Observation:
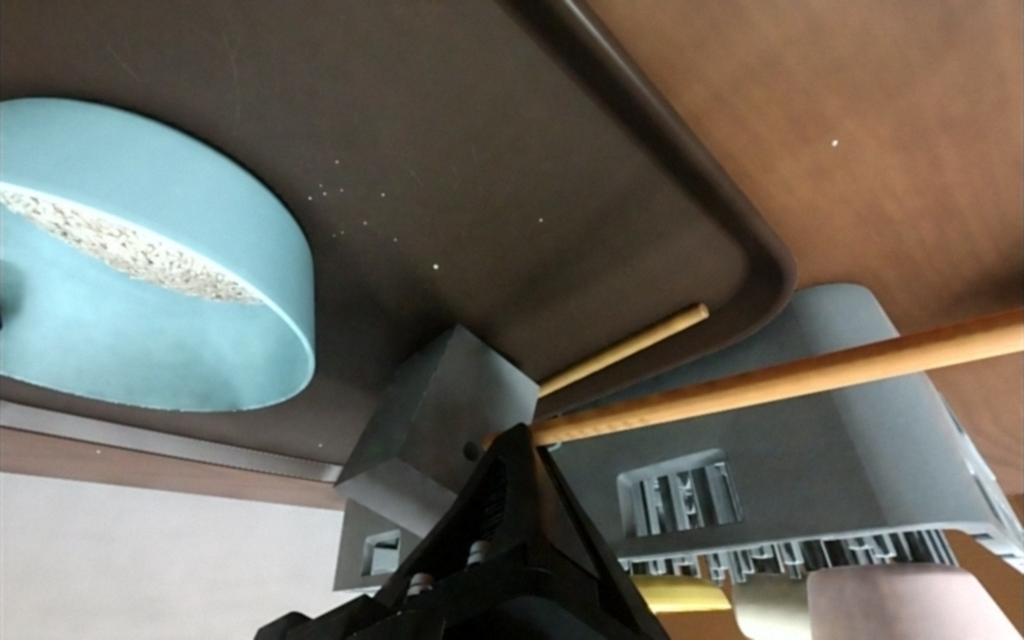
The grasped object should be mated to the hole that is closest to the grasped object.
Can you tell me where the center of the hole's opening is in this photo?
(471, 451)
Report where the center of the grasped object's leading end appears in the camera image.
(488, 444)
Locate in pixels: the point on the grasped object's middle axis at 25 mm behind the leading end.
(530, 435)
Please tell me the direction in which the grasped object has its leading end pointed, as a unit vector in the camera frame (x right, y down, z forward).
[-0.66, 0.32, 0.68]
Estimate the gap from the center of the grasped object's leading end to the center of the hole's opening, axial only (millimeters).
12 mm
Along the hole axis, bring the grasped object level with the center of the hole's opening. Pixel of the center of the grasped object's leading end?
(470, 452)
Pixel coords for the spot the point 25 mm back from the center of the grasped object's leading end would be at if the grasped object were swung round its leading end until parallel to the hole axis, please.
(529, 427)
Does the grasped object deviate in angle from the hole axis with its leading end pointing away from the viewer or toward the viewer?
away
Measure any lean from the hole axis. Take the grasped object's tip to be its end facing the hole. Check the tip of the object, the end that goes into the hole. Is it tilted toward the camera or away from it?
Away from it
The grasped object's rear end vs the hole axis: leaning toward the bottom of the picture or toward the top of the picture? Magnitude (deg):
down, 6°
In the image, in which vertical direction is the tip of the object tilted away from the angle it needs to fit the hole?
Up
